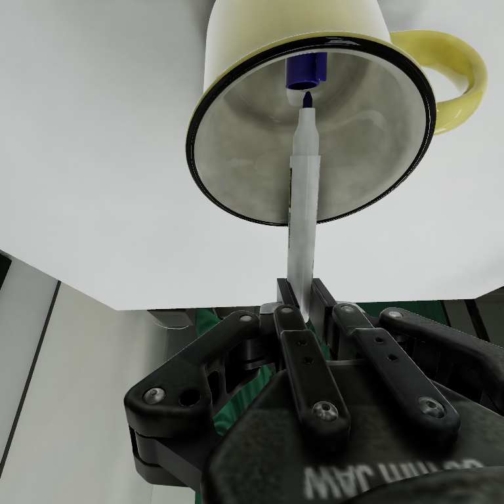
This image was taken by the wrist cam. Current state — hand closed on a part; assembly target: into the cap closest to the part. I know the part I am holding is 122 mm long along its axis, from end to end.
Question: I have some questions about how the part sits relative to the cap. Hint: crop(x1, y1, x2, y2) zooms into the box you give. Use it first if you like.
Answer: crop(250, 60, 350, 160)
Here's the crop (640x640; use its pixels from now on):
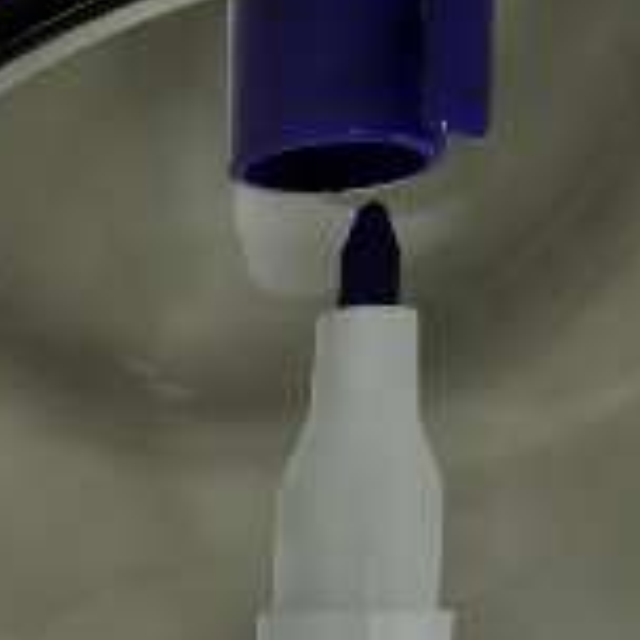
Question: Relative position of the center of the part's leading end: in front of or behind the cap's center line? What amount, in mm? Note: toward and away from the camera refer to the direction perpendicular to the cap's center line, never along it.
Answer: In front, 0.2 mm
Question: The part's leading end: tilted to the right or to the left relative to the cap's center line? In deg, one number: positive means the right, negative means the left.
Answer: +1
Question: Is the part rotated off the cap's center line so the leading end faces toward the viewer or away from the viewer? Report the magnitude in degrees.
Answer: Toward, 1°
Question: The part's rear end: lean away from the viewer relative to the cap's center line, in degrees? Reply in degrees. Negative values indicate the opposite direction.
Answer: +1
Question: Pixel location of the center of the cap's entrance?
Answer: [335, 167]
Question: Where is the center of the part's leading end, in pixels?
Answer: [372, 200]
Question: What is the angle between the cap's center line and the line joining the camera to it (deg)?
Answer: 77°
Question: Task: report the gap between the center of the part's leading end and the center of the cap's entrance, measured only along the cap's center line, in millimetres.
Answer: 2.4 mm
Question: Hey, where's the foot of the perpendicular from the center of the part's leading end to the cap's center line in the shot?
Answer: [334, 204]
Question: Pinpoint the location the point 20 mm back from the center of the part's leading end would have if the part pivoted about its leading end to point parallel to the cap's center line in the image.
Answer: [363, 494]
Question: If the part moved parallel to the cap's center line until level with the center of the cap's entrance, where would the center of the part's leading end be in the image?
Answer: [374, 164]
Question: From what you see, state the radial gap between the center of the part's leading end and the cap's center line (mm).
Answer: 2.8 mm
